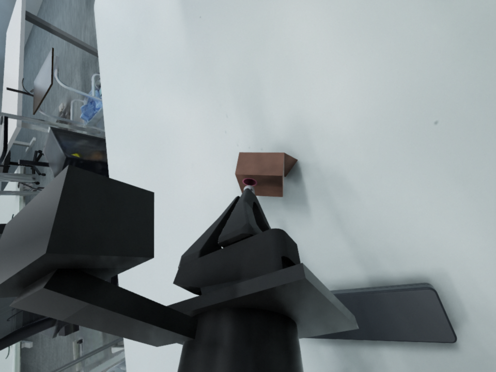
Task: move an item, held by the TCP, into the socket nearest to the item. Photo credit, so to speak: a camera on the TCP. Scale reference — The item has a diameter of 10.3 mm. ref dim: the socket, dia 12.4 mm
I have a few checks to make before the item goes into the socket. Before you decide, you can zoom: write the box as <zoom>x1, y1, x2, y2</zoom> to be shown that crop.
<zoom>210, 150, 310, 250</zoom>
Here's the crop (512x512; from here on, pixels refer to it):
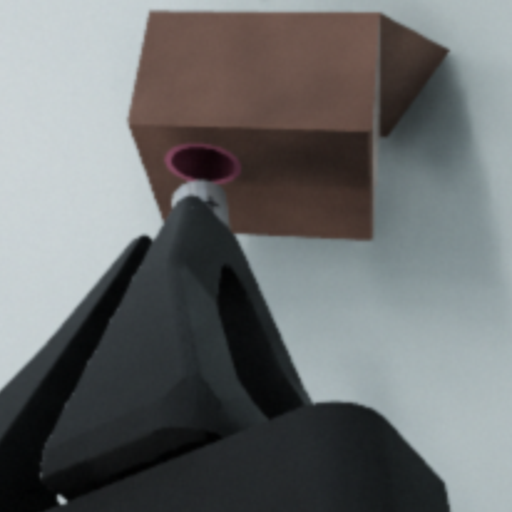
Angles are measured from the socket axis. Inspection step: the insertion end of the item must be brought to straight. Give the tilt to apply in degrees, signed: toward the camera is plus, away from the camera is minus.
14°
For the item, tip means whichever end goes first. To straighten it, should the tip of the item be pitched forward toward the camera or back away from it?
The tip should be pitched forward toward the camera.
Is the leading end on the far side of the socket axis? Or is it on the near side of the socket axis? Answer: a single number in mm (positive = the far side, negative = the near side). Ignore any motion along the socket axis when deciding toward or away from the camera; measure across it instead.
0
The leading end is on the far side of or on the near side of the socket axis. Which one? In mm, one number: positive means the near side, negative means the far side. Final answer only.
0
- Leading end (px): (198, 194)
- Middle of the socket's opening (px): (203, 164)
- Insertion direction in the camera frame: [0.13, -0.86, 0.50]
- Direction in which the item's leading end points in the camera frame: [-0.07, -0.73, 0.68]
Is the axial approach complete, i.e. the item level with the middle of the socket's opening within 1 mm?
No
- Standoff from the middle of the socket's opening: 7 mm
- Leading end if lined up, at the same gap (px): (198, 195)
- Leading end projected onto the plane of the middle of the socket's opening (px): (203, 163)
